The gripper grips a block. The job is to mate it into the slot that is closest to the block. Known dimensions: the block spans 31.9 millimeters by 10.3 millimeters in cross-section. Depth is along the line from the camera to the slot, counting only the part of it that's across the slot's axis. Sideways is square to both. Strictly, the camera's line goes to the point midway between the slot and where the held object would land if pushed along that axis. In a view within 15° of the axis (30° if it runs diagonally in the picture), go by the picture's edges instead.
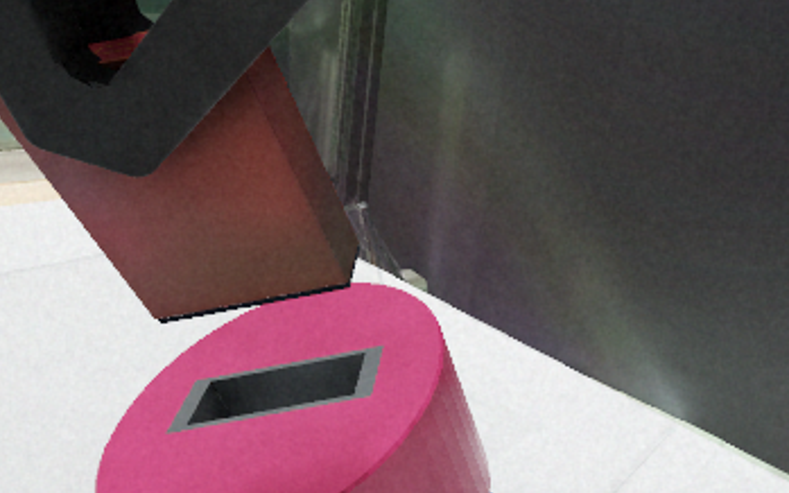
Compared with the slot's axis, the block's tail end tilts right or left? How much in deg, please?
Left, 3°

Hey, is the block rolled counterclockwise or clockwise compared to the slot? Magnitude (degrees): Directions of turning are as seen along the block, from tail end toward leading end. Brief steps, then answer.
Across its leading end, its midline runs from [171, 303] to [357, 267]
Matched to the slot, that would run from [171, 302] to [356, 268]
So it's rolled about 0°
=> 0°

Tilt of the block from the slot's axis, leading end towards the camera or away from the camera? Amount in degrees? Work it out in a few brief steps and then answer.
Leading end at [263, 285]
30 mm back along its center line: [172, 132]
If it were straight, that would be at [180, 123]
The difference has a component of 5.1 px towards the camera
At about 1.94 px/mm, that's 5.1 / 1.94 = 2.6 mm
Its tail end leans asin(2.6 / 30) = 5° that way, so its leading end points away from the camera
=> Away, 5°

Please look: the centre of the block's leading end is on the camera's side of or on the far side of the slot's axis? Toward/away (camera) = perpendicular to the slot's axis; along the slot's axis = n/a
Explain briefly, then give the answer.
Leading end at [263, 285], slot at [279, 387]
Gap along the axis ≈ 27.8 mm
Pushed straight in, it lands at [323, 401]
Its miss has a component of 34.0 px towards the camera
Scale that way ≈ 3.23 px/mm
Offset = 34.0 / 3.23 = 10.5 mm
=> Camera's side
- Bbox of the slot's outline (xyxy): [186, 352, 365, 425]
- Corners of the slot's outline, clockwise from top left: [210, 381], [365, 352], [354, 394], [186, 425]
